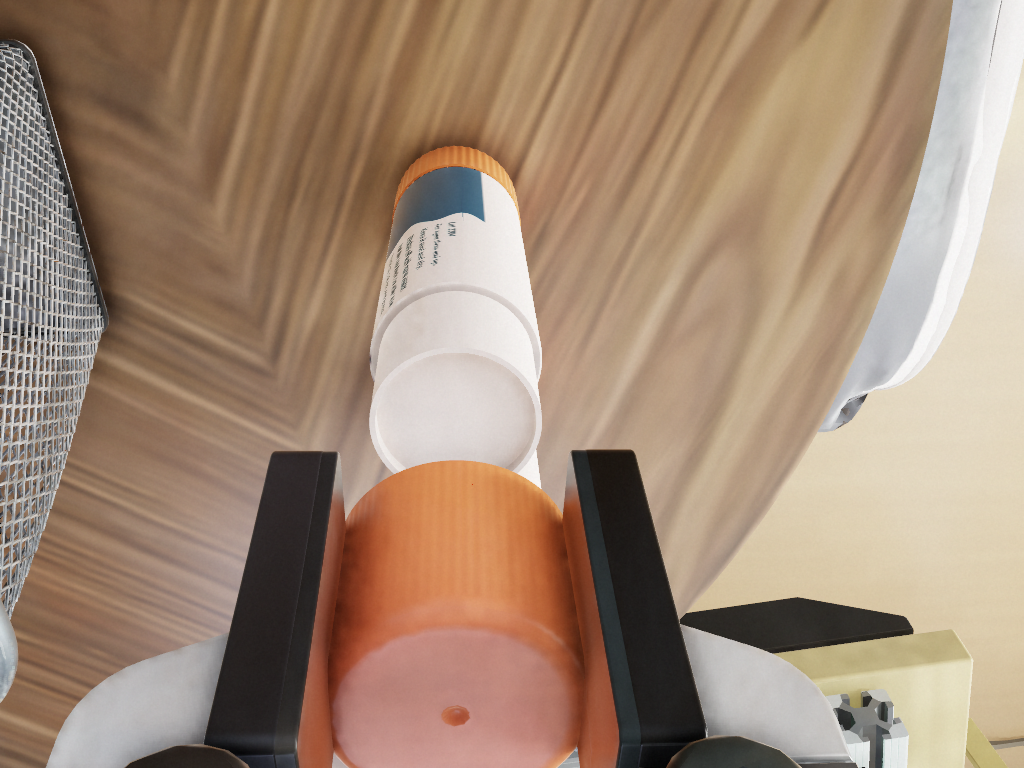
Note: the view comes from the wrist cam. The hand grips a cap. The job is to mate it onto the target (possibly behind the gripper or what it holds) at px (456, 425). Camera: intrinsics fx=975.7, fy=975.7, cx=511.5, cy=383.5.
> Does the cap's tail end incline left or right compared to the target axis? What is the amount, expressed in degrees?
0°
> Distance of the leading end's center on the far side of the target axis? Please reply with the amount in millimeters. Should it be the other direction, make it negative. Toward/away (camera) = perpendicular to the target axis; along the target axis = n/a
4
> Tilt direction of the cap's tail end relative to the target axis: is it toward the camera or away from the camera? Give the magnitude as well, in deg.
Away, 1°
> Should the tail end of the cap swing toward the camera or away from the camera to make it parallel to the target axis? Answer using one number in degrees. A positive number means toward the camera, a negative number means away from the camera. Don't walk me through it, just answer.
1
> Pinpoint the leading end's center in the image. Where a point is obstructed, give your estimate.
(455, 556)
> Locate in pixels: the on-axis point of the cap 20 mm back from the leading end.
(455, 682)
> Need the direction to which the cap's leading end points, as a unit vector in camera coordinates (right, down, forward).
[-0.05, -0.49, 0.87]
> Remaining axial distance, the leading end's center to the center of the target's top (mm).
24 mm
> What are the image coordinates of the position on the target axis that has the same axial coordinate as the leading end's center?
(455, 530)
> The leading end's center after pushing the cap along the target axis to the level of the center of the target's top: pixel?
(456, 448)
